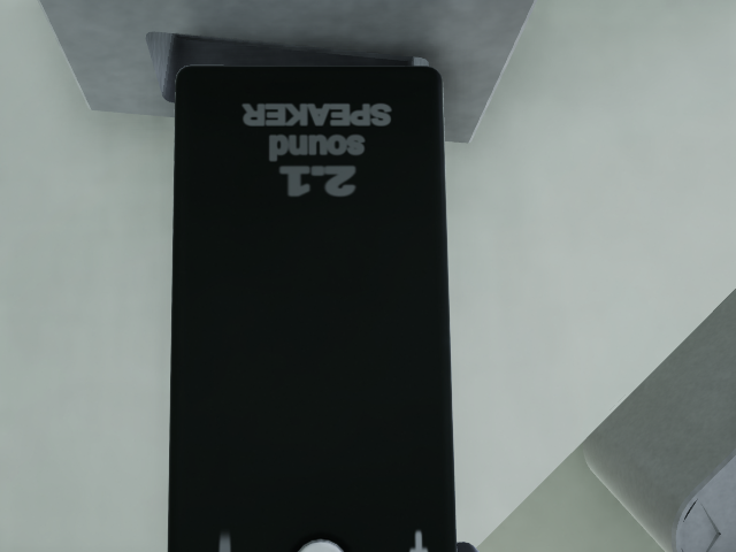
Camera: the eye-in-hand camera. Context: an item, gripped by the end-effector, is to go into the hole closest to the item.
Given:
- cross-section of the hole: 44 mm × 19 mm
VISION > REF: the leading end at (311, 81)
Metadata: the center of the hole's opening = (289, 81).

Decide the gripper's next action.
Tilt the item's rear end 4.8° to the left and 12.8° toward the viewer, pivoting on its leading end. Roll it 3.1° clockwise, as seen from its rear end. Shift the item 4 mm to the left and 5 mm away from the viewer. Then guide it straight in.
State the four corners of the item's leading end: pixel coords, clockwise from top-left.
(174, 61), (442, 62), (429, 99), (194, 98)
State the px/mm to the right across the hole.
6.1
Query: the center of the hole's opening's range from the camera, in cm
12.2 cm
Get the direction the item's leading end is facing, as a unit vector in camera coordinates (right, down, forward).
[-0.02, -0.99, 0.12]
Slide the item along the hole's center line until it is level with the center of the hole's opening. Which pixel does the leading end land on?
(312, 66)
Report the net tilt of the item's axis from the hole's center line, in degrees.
13.6°
